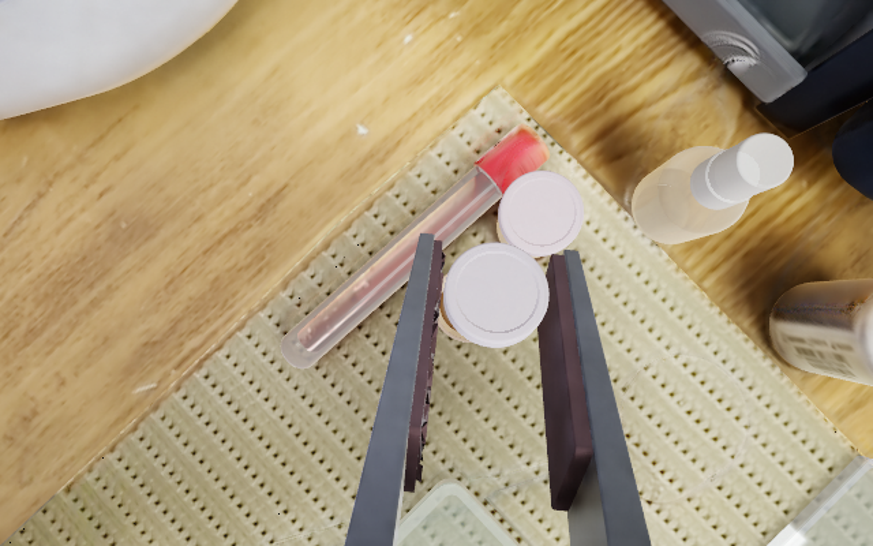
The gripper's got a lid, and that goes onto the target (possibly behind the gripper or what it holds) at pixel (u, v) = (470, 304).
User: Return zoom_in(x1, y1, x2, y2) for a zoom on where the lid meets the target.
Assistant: zoom_in(410, 200, 590, 380)
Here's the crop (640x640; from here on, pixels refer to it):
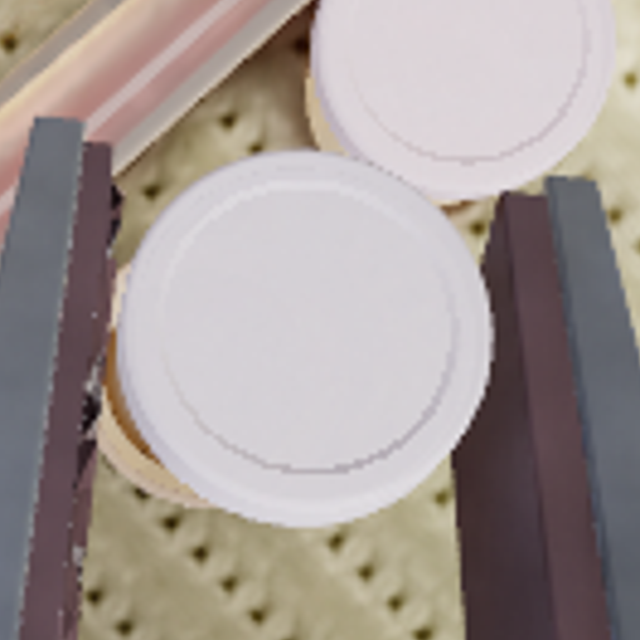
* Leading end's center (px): (296, 345)
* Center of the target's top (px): (212, 370)
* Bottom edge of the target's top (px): (212, 509)
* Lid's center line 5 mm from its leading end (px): (306, 326)
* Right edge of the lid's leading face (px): (476, 348)
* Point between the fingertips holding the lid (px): (294, 273)
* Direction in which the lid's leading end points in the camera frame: [-0.03, 0.28, 0.96]
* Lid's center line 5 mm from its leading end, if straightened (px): (301, 344)
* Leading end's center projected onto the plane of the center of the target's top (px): (275, 352)

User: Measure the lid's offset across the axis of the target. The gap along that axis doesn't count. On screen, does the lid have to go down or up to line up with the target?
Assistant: Down

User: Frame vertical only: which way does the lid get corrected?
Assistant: Toward the bottom

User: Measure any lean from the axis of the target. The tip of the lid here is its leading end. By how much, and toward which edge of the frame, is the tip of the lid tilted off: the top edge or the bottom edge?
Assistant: 13° toward the bottom edge

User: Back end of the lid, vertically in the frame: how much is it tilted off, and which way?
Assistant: 13°, up

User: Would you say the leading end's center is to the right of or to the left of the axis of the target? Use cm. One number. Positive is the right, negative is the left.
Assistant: 0.50

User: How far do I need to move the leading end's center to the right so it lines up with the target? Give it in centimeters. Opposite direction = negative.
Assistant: -0.50
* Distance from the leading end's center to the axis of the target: 0.52 cm
